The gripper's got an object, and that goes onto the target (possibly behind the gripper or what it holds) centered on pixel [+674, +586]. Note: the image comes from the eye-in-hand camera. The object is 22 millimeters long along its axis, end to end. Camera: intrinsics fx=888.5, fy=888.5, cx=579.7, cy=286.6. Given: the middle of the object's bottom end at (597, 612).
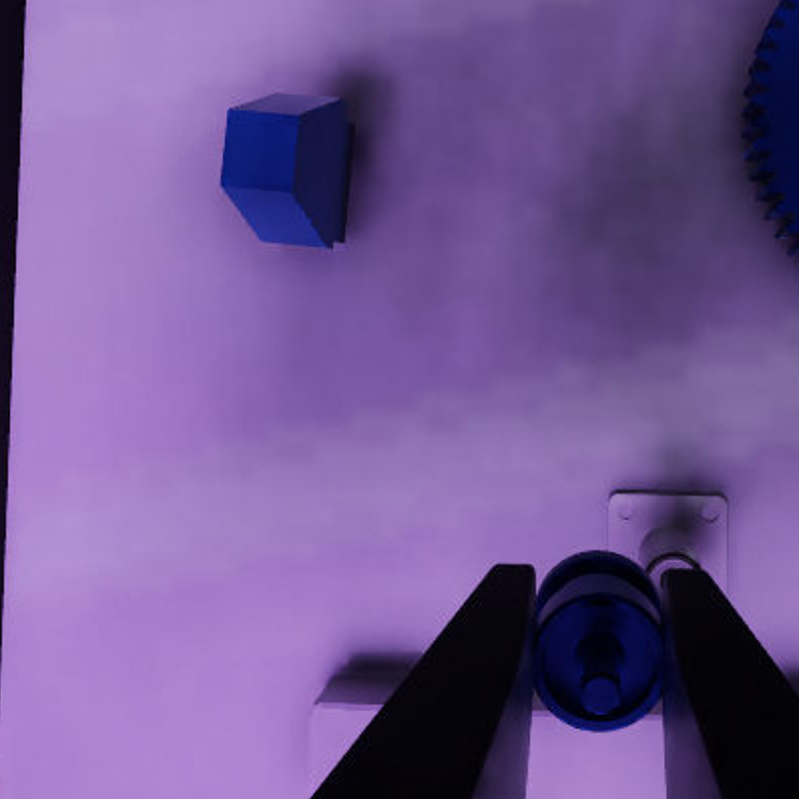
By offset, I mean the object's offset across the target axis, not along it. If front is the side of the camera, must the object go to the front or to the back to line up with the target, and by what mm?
To the back, 2.2 mm.
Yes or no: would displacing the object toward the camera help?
No
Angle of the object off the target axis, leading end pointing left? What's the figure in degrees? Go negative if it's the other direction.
1.8
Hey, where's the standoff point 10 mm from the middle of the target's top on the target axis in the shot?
(679, 612)
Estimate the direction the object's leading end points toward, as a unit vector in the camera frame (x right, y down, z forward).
[0.01, 0.03, 1.00]
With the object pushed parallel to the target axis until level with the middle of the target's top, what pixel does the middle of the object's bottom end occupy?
(599, 574)
